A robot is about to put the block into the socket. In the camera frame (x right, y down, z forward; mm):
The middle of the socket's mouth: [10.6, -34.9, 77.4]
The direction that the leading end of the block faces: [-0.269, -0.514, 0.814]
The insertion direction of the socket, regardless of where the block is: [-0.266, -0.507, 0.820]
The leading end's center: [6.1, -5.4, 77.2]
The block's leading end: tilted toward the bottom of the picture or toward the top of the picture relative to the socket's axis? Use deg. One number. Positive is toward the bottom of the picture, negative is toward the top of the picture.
-1
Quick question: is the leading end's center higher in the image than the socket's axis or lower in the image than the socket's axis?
Lower
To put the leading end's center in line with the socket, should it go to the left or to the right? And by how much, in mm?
Right, 8.4 mm
